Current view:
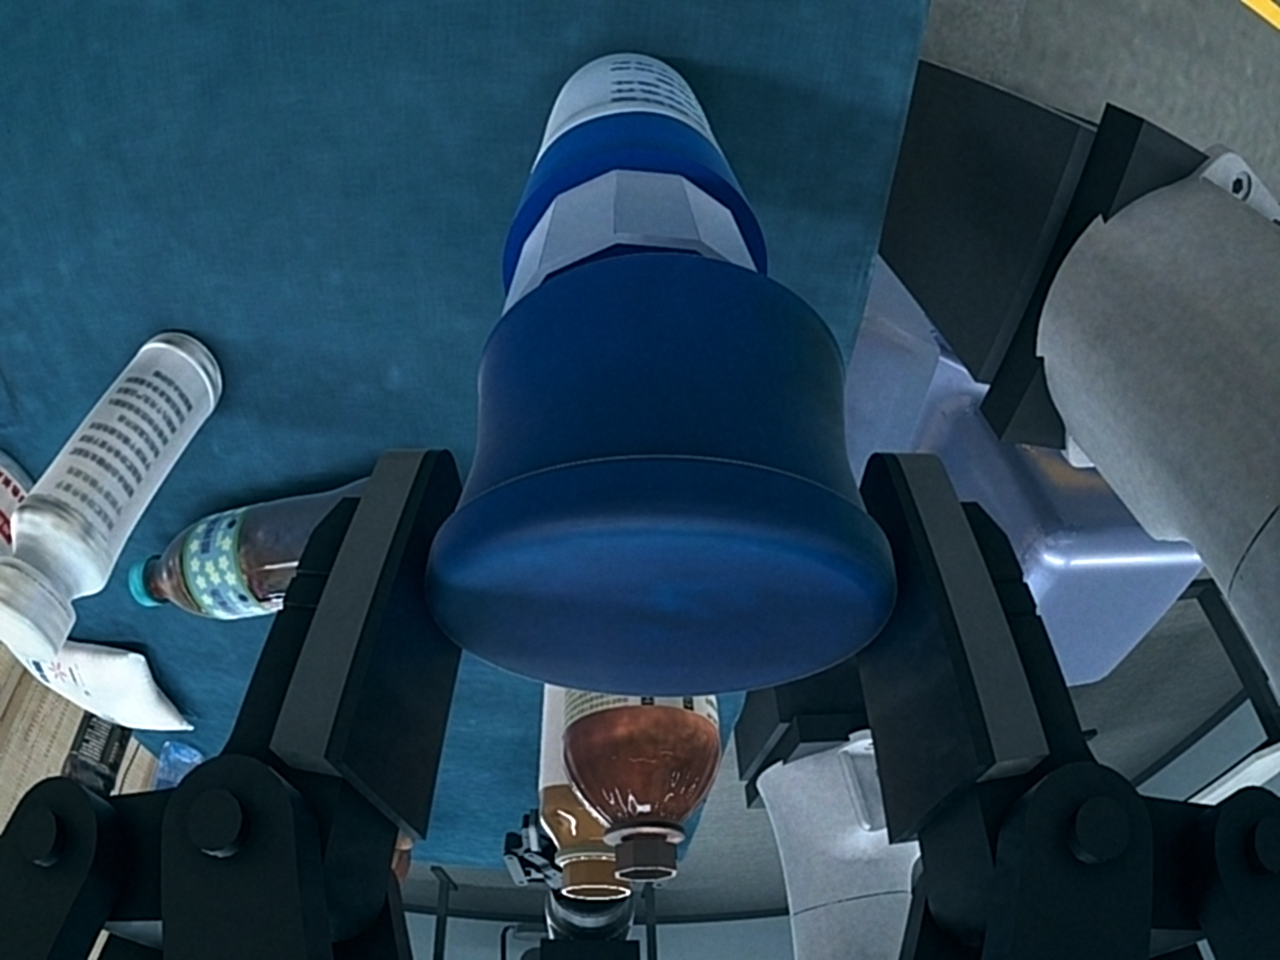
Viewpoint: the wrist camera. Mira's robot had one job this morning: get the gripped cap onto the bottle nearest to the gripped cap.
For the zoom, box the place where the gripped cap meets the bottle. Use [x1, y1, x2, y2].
[320, 60, 1080, 820]
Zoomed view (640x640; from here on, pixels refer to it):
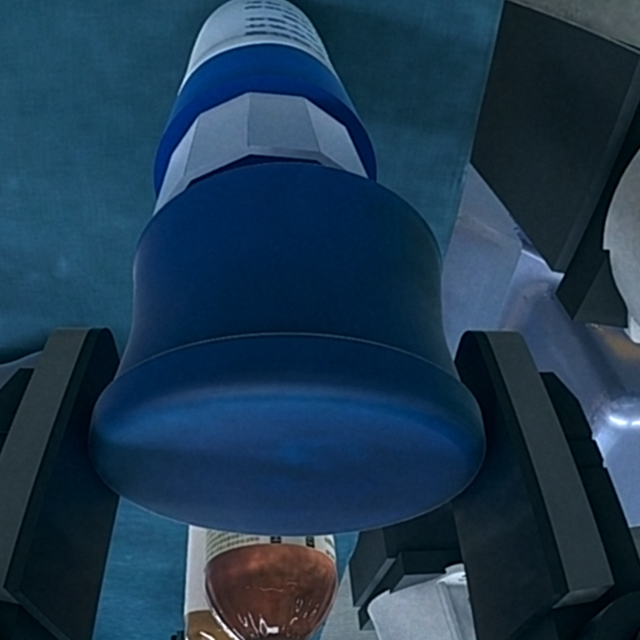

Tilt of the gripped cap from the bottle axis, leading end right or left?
right

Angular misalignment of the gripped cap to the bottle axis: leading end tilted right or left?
right

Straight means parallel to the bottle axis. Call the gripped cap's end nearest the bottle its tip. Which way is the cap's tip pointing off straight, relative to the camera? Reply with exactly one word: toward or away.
toward

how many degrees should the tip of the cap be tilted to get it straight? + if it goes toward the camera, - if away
-13.1°

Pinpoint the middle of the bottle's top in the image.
x=270, y=259

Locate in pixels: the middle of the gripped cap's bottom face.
x=287, y=285

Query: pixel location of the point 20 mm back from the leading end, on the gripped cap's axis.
x=287, y=401

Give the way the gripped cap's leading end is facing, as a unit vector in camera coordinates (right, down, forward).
[0.02, -0.83, 0.56]

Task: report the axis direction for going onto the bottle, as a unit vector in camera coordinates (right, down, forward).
[-0.03, -0.68, 0.73]

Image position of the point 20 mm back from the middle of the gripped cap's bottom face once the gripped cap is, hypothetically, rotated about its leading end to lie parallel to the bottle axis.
x=296, y=379

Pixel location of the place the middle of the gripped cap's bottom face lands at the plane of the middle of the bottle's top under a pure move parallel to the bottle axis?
x=285, y=260

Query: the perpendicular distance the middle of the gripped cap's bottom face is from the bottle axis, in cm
0.25 cm
